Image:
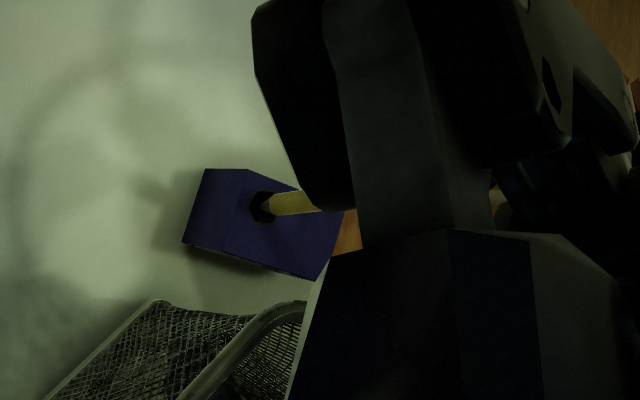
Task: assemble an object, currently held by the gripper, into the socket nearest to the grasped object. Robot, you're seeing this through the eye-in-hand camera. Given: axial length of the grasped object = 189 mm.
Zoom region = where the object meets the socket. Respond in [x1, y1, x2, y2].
[230, 140, 330, 240]
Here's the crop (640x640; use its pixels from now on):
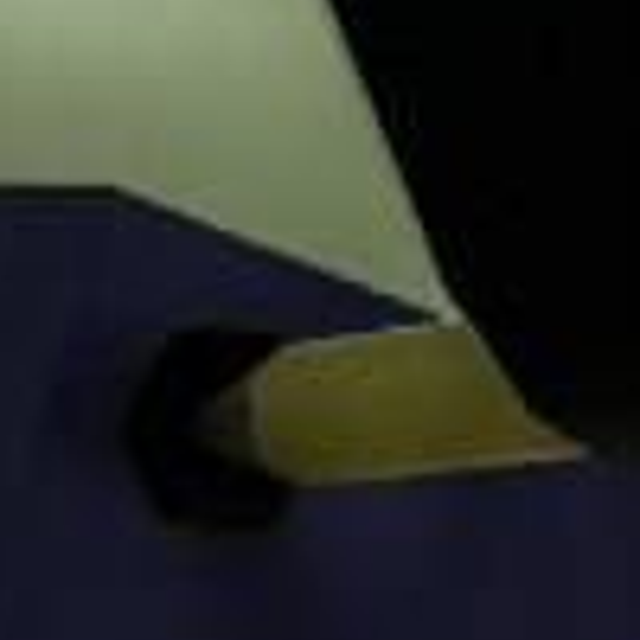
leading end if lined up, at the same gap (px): (231,433)
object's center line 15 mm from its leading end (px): (348,409)
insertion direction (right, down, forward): [-0.55, -0.04, 0.84]
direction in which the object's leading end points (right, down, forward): [-0.65, 0.08, 0.75]
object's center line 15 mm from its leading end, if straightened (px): (317,444)
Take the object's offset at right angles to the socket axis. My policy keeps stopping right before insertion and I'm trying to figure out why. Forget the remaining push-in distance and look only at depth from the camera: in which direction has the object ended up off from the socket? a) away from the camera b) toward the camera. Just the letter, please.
b
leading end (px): (185,430)
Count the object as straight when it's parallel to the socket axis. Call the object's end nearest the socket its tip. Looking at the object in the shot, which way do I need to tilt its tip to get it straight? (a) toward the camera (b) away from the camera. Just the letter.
b
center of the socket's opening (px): (223,432)
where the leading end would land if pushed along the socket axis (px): (178,430)
